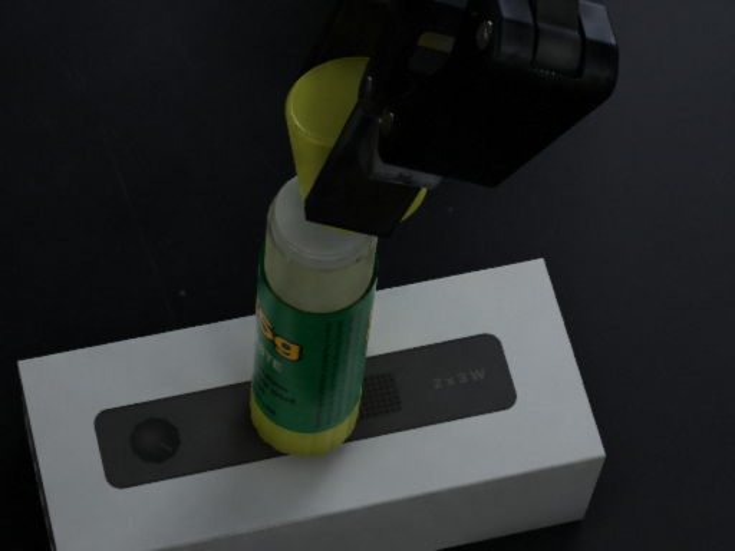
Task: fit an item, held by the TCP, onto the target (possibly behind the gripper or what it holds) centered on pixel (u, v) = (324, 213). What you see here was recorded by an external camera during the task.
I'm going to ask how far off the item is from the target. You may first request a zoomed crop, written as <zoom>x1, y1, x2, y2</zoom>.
<zoom>240, 60, 520, 340</zoom>
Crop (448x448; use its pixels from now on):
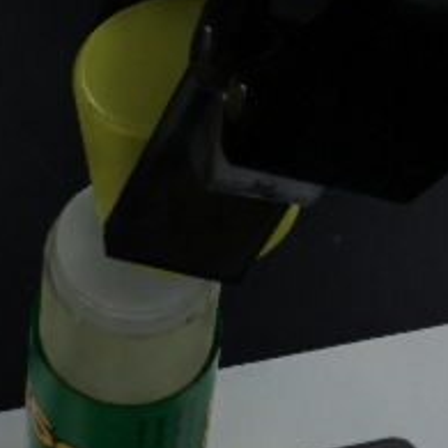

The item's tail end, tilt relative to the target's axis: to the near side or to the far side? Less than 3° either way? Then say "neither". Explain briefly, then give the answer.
Leading end at (199, 203)
20 mm back along its center line: (182, 107)
If it were straight, that would be at (208, 133)
The difference has a component of 26.5 px to the far side
At about 5.9 px/mm, that's 26.5 / 5.9 = 4.5 mm
Its tail end leans asin(4.5 / 20) = 13° that way, so its leading end points to the near side
Answer: Far side

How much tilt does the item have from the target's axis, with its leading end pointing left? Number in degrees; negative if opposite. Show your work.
Leading end at (199, 203)
20 mm back along its center line: (182, 107)
If it were straight, that would be at (208, 133)
The difference has a component of 28.3 px left
At about 6.92 px/mm, that's 28.3 / 6.92 = 4.1 mm
Its tail end leans asin(4.1 / 20) = 12° that way, so its leading end points right
Answer: -12

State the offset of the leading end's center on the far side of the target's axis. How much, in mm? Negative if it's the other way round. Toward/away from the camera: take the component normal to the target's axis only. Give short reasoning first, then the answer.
Leading end at (199, 203), target at (134, 244)
Gap along the axis ≈ 6.5 mm
Pushed straight on, it lands at (196, 225)
Its miss has a component of 26.1 px to the far side
Scale that way ≈ 5.79 px/mm
Offset = 26.1 / 5.79 = 4.5 mm
Answer: +4.5

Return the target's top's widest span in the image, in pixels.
167

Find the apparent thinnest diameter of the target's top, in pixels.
144

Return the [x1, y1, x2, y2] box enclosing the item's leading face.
[99, 131, 300, 278]

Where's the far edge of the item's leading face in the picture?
(211, 131)

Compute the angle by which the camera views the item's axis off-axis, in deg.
45

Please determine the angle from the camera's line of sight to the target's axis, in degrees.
30

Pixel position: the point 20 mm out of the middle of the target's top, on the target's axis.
(141, 176)

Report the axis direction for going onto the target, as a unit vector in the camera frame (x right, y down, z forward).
[-0.06, 0.47, 0.88]
